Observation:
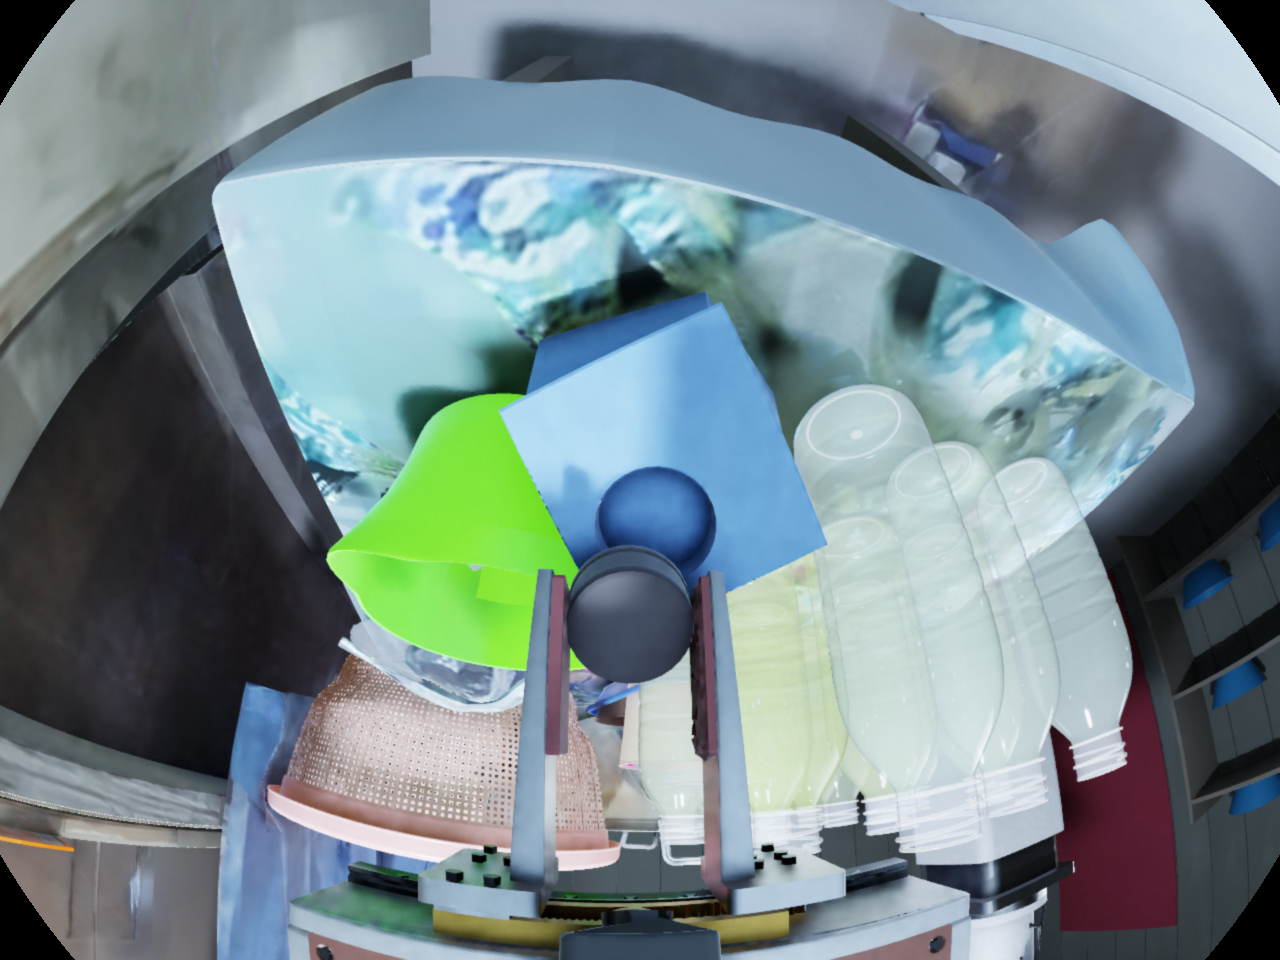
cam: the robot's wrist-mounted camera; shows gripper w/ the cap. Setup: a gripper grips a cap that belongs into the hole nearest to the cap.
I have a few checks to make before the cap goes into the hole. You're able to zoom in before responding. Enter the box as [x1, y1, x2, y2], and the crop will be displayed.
[430, 310, 830, 710]
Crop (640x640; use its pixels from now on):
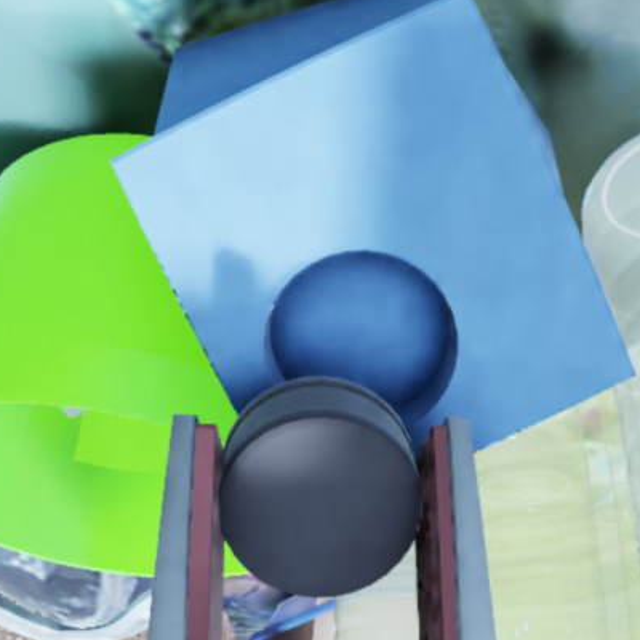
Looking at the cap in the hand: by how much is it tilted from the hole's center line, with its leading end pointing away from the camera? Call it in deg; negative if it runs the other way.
0.1
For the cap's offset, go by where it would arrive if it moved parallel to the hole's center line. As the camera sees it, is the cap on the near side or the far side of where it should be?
the far side
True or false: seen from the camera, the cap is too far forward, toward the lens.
False
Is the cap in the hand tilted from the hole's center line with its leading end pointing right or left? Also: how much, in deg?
left, 3.2°
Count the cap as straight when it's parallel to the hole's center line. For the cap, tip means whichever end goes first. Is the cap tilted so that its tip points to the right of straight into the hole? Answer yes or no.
no
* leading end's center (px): [318, 465]
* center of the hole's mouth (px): [360, 347]
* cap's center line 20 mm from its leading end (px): [320, 513]
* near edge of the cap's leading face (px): [320, 374]
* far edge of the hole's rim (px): [356, 439]
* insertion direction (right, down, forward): [0.02, -0.15, 0.99]
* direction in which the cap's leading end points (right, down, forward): [-0.04, -0.14, 0.99]
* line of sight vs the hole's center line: 13.7°
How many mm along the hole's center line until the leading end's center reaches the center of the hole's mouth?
Hard to tell when looking along the axis: roughly 0 to 16 mm. A look from the side would help.
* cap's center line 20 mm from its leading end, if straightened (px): [313, 513]
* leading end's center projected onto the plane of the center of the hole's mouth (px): [318, 456]
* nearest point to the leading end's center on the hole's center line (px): [361, 353]
